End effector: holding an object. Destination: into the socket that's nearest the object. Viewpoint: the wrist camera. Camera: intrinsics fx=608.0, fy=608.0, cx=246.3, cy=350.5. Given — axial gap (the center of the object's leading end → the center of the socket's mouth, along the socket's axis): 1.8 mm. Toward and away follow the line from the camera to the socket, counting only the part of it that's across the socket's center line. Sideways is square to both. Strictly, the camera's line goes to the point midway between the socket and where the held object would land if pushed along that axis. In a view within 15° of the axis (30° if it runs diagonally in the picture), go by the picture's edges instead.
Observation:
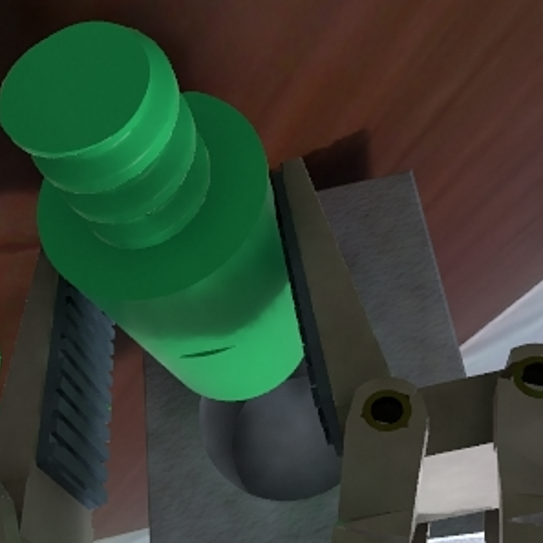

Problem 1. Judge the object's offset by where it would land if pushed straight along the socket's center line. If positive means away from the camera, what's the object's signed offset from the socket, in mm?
+27.2 mm

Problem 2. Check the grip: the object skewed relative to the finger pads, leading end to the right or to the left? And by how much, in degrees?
0°

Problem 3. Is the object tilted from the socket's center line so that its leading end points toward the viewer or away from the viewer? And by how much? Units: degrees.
Away, 3°

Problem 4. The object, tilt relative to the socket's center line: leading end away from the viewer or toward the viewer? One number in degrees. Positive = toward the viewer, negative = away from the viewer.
-3

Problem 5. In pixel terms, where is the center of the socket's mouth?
(285, 408)

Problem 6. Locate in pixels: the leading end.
(235, 326)

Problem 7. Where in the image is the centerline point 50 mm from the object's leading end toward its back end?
(178, 237)

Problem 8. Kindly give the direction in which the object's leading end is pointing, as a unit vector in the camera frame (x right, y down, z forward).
[0.21, 0.32, 0.92]

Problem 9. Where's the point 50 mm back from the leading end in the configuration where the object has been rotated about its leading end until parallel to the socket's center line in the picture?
(175, 225)

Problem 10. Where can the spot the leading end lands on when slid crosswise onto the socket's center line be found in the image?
(284, 406)

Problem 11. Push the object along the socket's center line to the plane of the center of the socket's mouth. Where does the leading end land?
(236, 329)
